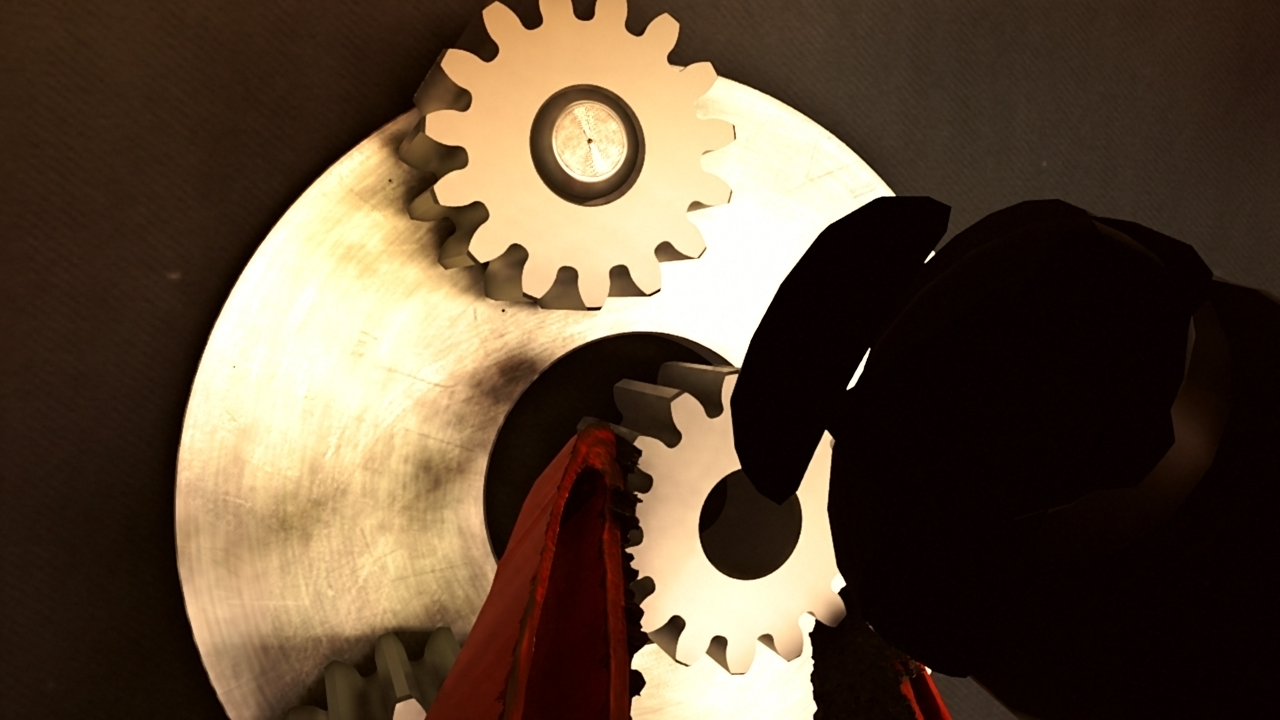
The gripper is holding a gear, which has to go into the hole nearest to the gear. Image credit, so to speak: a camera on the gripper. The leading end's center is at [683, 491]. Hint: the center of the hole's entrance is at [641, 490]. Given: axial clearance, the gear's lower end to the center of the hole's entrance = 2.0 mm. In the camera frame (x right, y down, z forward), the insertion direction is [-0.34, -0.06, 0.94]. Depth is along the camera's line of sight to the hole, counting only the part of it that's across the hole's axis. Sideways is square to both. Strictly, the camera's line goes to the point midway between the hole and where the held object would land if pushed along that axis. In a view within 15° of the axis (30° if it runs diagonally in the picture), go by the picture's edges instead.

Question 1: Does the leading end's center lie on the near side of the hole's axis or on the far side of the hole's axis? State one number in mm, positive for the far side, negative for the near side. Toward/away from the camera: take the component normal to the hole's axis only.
6
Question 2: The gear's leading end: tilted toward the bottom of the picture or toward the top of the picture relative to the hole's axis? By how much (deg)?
0 degrees
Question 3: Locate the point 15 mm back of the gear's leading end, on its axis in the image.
[721, 509]
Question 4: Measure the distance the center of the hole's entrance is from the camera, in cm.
15.8 cm
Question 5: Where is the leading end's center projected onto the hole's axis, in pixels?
[645, 492]
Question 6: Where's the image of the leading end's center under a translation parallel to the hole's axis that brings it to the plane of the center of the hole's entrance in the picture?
[678, 489]
